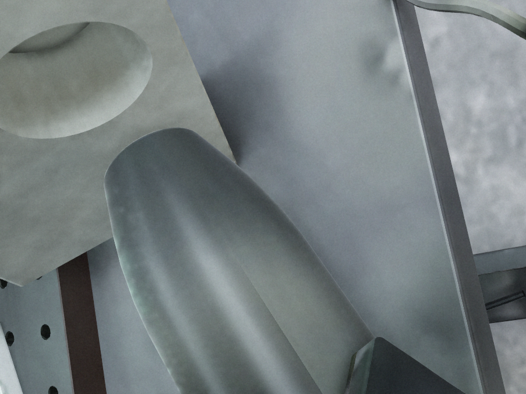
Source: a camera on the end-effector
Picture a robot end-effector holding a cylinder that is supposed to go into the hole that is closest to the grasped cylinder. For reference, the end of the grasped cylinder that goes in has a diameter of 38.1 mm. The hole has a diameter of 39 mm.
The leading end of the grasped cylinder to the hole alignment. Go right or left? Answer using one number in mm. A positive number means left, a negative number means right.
8.1

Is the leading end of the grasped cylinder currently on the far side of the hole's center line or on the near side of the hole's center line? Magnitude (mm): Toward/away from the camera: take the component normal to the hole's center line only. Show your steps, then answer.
Leading end at (151, 159), hole at (73, 85)
Gap along the axis ≈ 20.3 mm
Pushed straight in, it lands at (118, 96)
Its miss has a component of 28.4 px to the far side
Scale that way ≈ 2.55 px/mm
Offset = 28.4 / 2.55 = 11.1 mm
=> 11.1 mm to the far side

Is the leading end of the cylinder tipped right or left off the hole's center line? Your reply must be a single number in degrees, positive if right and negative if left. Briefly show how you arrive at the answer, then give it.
Leading end at (151, 159)
50 mm back along its center line: (261, 337)
If it were straight, that would be at (248, 346)
The difference has a component of 15.7 px right
At about 4.87 px/mm, that's 15.7 / 4.87 = 3.2 mm
Its back end leans asin(3.2 / 50) = 4° that way, so its leading end points left
=> -4

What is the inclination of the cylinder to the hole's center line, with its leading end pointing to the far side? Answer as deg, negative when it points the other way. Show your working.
Leading end at (151, 159)
50 mm back along its center line: (261, 337)
If it were straight, that would be at (248, 346)
The difference has a component of 0.8 px to the near side
At about 0.84 px/mm, that's 0.8 / 0.84 = 1.0 mm
Its back end leans asin(1.0 / 50) = 1° that way, so its leading end points to the far side
=> 1

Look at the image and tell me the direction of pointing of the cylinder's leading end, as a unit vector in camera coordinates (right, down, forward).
[-0.55, -0.75, 0.36]

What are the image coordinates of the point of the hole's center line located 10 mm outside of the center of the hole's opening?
(89, 117)

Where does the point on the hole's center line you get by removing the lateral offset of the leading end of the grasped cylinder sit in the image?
(106, 153)
